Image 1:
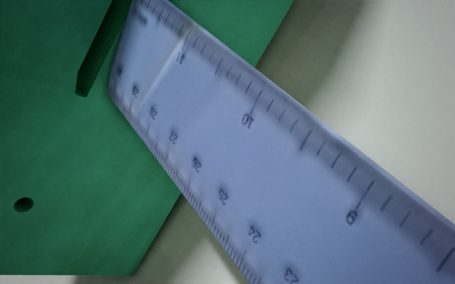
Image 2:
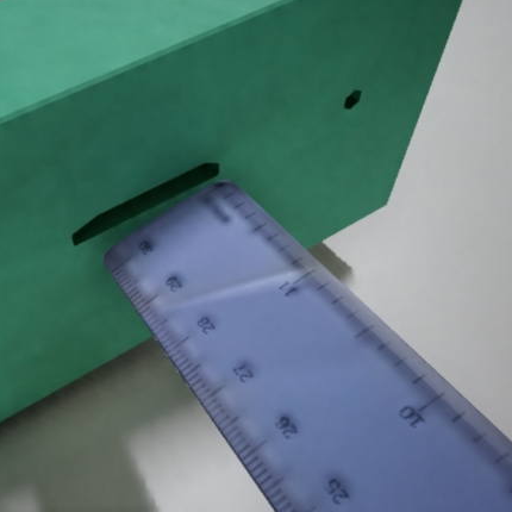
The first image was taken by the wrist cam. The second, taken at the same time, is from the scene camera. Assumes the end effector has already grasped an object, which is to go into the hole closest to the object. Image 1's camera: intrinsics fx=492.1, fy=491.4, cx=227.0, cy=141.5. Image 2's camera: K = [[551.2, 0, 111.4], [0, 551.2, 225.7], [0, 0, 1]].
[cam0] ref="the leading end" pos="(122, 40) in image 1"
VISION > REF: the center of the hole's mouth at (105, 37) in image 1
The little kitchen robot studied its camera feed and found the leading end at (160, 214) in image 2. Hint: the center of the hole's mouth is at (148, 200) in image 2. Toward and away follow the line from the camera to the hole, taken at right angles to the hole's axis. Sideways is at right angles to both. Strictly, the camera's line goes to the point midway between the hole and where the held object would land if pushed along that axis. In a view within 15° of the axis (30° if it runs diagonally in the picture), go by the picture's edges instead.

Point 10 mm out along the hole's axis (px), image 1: (120, 53)
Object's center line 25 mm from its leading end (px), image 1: (164, 84)
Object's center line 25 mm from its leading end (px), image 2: (236, 302)
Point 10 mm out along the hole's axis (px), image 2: (175, 231)
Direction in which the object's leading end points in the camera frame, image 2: [-0.47, -0.62, 0.64]
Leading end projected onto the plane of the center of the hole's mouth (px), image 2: (155, 208)
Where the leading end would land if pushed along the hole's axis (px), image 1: (118, 36)
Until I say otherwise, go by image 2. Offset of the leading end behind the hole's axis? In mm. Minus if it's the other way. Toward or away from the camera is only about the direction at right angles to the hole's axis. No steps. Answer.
3.5
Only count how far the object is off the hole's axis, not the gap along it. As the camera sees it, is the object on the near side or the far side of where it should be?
the far side
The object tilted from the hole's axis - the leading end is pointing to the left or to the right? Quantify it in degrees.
0°
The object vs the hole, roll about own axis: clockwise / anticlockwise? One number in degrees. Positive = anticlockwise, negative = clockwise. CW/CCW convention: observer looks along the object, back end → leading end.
11
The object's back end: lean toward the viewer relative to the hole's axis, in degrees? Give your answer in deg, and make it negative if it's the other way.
1
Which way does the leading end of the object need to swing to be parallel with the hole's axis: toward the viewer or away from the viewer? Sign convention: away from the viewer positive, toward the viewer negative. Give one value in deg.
-1
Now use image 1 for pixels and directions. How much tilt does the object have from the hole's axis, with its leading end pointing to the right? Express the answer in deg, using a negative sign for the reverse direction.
1
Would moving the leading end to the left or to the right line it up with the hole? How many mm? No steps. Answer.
Left, 2.5 mm
